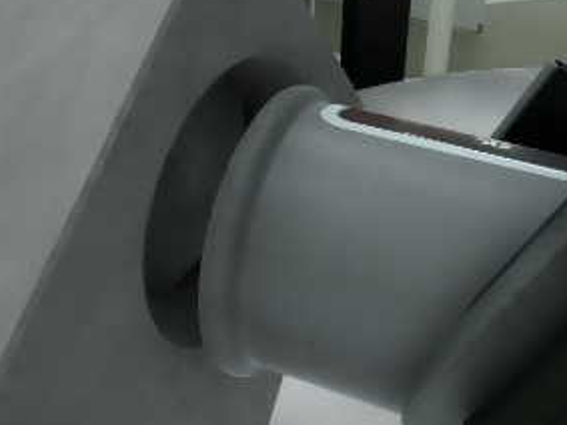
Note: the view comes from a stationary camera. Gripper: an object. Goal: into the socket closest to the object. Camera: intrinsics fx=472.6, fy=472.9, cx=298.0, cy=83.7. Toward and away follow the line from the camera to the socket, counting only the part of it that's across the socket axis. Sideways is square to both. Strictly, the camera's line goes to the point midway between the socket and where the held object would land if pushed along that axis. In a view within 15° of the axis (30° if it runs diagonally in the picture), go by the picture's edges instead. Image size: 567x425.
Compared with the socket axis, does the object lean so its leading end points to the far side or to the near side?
Near side
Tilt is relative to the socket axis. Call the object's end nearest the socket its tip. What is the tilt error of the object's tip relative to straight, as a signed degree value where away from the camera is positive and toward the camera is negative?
-3°
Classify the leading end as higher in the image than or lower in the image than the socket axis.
Lower
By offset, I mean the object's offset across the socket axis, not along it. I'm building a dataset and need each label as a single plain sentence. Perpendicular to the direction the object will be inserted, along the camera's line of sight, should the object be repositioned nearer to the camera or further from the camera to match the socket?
It should be repositioned nearer to the camera.
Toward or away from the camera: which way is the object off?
Away from the camera
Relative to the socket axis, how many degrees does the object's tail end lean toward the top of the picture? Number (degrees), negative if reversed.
1
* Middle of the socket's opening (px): [248, 196]
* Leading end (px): [273, 217]
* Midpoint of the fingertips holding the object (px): [469, 329]
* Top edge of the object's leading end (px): [310, 92]
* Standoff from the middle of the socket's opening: 3 mm
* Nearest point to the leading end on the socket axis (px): [266, 201]
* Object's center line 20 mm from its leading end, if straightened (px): [391, 255]
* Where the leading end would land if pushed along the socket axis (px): [256, 212]
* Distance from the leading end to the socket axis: 5 mm
